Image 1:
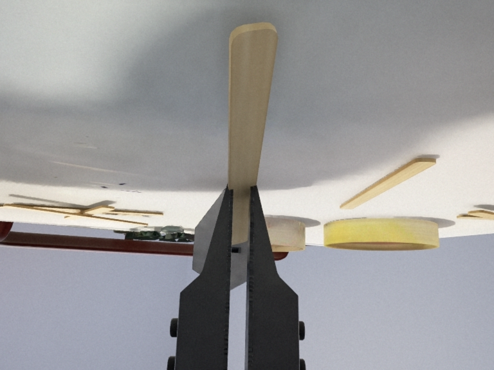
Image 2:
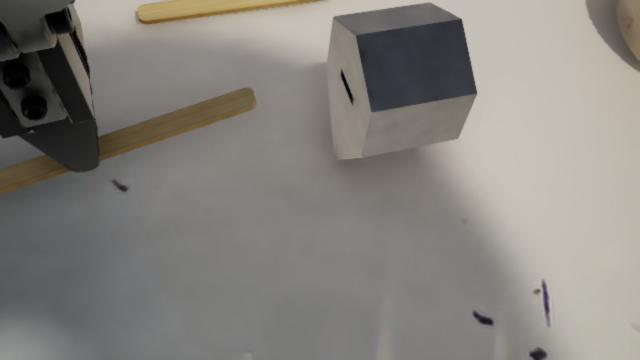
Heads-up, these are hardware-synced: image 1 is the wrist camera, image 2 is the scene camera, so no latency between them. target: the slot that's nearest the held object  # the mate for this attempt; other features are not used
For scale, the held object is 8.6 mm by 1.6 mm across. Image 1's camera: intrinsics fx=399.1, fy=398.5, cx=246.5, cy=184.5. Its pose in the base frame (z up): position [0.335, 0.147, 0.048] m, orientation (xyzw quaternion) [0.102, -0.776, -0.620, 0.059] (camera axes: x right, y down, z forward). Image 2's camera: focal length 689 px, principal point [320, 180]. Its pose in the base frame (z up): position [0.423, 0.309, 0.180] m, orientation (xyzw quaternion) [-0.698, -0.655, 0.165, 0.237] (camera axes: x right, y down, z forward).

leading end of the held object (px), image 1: [237, 241]
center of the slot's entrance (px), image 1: [229, 249]
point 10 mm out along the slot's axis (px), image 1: [229, 248]
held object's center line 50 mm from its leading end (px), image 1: [241, 189]
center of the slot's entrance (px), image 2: [346, 86]
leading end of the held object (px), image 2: [255, 96]
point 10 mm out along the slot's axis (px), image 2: [312, 92]
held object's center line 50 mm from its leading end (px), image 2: [81, 154]
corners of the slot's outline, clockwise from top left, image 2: [342, 71], [352, 96], [351, 102], [341, 77]
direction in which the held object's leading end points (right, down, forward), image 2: [0.95, -0.32, 0.01]
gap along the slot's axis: 25 mm
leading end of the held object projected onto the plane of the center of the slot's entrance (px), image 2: [342, 81]
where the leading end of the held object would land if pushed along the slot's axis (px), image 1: [236, 246]

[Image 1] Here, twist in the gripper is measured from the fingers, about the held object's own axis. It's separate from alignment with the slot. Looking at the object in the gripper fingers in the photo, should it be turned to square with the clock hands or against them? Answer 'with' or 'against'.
with

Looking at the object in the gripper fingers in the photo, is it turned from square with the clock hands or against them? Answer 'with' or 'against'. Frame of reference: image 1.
against

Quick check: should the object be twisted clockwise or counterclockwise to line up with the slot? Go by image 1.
clockwise

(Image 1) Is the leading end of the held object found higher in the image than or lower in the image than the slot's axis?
higher

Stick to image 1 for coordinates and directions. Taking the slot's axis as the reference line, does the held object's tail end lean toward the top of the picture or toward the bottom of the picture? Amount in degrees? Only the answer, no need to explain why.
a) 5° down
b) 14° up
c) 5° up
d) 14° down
b

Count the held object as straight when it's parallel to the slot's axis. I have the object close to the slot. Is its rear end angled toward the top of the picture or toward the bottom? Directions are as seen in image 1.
Top

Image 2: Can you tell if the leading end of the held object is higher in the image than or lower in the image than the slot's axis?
higher

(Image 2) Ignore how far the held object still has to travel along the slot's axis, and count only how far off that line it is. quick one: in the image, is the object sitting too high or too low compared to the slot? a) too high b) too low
a

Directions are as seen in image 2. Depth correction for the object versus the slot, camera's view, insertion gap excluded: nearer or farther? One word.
nearer

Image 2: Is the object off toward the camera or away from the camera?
away from the camera

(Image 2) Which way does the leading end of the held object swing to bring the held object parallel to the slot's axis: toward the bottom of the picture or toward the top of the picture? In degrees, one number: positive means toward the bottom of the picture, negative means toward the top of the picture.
9

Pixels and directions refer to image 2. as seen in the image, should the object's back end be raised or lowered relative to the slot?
it should be raised.
